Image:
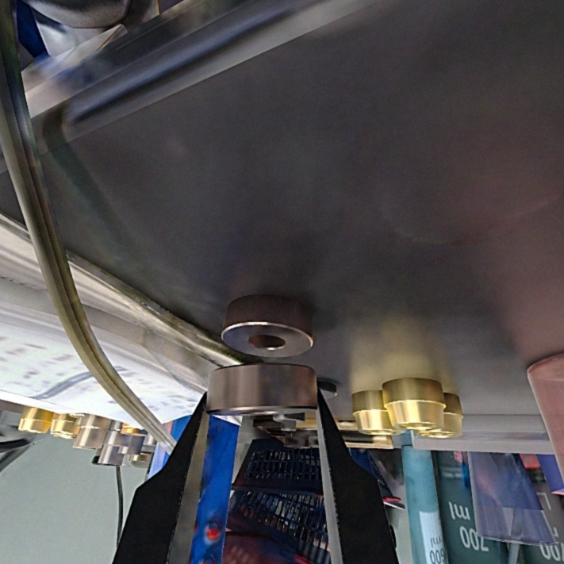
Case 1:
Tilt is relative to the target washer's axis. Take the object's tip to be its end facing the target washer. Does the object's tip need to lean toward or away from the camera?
It needs to lean away from the camera.

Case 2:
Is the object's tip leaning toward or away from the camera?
It's leaning toward the camera.

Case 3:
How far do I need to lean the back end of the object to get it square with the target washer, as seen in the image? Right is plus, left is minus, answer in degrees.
-6°

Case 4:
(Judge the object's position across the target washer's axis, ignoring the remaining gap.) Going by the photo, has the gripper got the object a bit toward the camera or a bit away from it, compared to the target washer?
A bit toward the camera, 11.0 mm.
